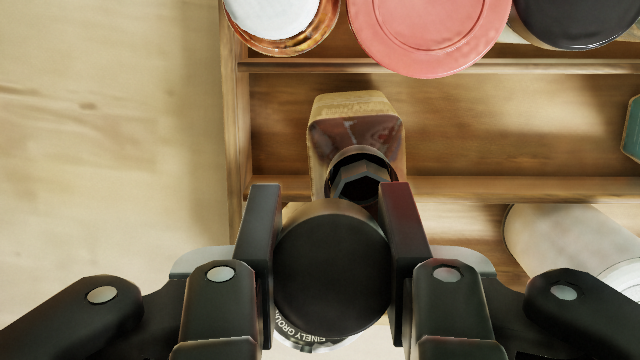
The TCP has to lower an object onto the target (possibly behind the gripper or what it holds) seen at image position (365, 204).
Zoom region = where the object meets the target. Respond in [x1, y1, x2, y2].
[240, 130, 460, 350]
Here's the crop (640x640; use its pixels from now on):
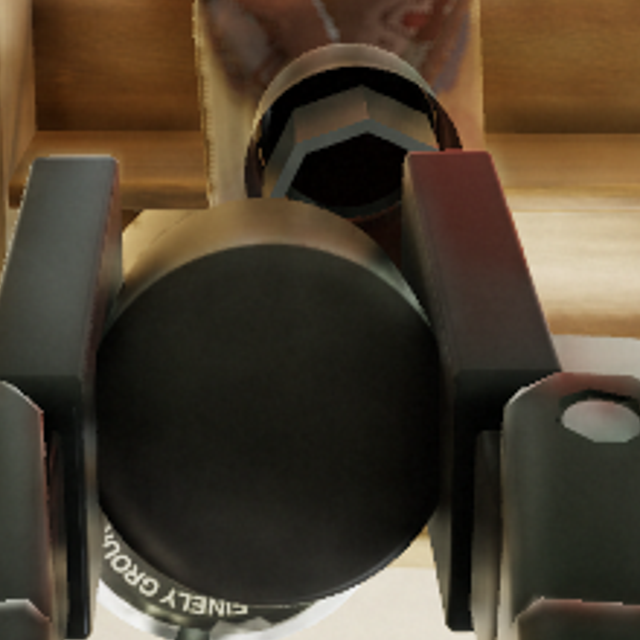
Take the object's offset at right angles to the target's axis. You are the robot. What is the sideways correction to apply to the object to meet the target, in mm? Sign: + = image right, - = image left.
+10 mm
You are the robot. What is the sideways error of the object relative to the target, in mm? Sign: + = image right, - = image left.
-10 mm
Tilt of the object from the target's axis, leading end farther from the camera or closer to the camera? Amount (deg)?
6° farther
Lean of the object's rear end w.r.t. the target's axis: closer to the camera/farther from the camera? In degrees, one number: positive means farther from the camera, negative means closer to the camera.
-6
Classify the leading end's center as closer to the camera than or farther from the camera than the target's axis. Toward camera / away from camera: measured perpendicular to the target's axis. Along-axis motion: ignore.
closer
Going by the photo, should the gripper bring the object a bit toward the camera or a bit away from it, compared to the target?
A bit away from the camera, 3 mm.
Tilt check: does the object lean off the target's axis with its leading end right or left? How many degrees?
1° left
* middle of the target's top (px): (364, 215)
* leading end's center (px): (264, 352)
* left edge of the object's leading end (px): (107, 366)
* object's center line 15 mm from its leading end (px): (267, 409)
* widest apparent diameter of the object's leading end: 316 px
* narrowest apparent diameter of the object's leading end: 305 px
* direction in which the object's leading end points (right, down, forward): [0.01, -0.16, 0.99]
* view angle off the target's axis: 17°
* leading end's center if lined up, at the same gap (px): (393, 377)
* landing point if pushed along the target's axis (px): (266, 196)
